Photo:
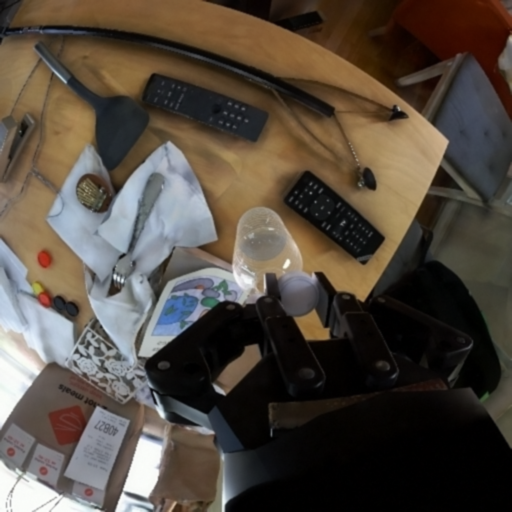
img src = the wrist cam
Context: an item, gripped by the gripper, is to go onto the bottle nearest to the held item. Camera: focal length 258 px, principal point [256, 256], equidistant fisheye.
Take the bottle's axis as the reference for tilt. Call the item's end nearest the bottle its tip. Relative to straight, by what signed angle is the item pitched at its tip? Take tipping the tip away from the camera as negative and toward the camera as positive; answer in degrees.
-7.6°

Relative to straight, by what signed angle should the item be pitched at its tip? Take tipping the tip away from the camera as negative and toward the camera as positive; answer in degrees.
+7.6°

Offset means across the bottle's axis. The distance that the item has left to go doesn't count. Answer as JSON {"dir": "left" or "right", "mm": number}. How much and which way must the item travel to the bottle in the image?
{"dir": "left", "mm": 14.6}

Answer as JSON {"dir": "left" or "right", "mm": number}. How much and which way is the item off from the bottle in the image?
{"dir": "right", "mm": 14.6}

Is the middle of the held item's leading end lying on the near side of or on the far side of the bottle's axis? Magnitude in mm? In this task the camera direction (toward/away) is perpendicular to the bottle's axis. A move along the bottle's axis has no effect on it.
Near side, 4.1 mm

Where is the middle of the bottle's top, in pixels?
[270, 284]

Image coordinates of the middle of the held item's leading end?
[294, 291]

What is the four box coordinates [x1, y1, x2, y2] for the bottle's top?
[252, 267, 289, 300]

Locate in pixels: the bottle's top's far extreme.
[275, 299]

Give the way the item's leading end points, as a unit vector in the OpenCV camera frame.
[-0.03, -0.20, 0.98]

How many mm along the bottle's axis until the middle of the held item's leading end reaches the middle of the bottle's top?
27.7 mm

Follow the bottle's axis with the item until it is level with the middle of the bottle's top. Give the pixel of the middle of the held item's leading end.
[288, 274]

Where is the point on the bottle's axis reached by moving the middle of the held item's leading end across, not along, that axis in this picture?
[274, 302]
